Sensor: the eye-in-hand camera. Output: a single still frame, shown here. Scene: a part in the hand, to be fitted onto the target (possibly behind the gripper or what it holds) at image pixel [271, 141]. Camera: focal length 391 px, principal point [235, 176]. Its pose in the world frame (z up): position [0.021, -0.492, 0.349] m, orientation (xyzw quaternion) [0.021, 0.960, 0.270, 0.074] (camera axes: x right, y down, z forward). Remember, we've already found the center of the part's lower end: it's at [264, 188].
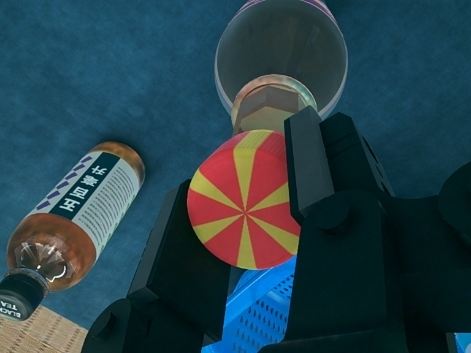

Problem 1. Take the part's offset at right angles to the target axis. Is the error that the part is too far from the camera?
Yes
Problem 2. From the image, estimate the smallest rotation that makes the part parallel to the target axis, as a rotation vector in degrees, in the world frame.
[-15, -9, 0]
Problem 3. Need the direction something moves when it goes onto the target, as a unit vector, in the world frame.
[0.00, 0.00, -1.00]
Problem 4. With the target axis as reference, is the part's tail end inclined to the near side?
yes
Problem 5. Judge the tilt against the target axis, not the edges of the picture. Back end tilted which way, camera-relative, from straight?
Toward the camera.
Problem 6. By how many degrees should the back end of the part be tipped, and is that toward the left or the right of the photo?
11°, toward the right.
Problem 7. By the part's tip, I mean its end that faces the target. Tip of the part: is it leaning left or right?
Right.
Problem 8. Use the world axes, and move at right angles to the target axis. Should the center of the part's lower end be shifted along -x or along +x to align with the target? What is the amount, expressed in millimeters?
-x, 0.6 mm
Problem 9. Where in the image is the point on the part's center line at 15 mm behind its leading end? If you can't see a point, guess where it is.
[248, 208]
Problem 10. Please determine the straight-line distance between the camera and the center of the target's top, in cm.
12.3 cm
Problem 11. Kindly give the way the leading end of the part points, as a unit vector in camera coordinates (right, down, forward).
[0.30, -0.27, 0.91]
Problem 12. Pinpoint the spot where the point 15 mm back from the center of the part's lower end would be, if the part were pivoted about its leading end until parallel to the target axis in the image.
[259, 224]
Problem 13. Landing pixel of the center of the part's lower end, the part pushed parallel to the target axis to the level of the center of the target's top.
[269, 148]
